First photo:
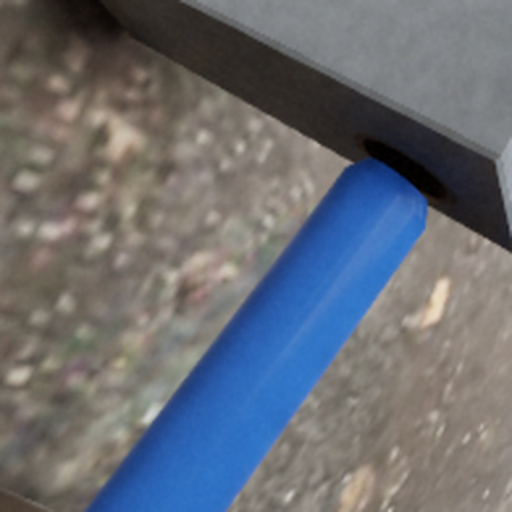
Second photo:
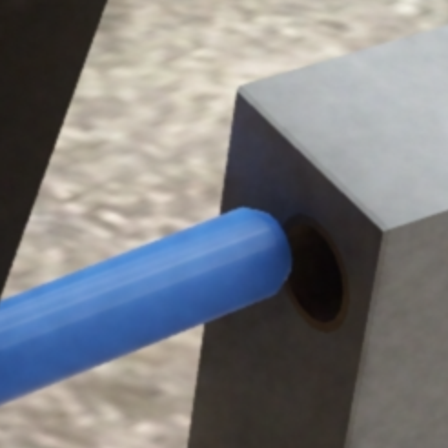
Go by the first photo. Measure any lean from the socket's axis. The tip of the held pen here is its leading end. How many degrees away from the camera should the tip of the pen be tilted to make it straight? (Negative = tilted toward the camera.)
2°
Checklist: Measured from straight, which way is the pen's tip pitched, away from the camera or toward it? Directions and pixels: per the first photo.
The tip is pitched 2° toward the camera.
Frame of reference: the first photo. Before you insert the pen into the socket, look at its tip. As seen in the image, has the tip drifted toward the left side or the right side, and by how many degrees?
The right side, 4 degrees
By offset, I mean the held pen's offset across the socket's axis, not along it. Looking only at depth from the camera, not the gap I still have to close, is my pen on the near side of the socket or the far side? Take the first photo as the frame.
It's on the near side.
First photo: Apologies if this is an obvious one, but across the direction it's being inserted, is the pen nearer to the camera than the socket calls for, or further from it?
nearer
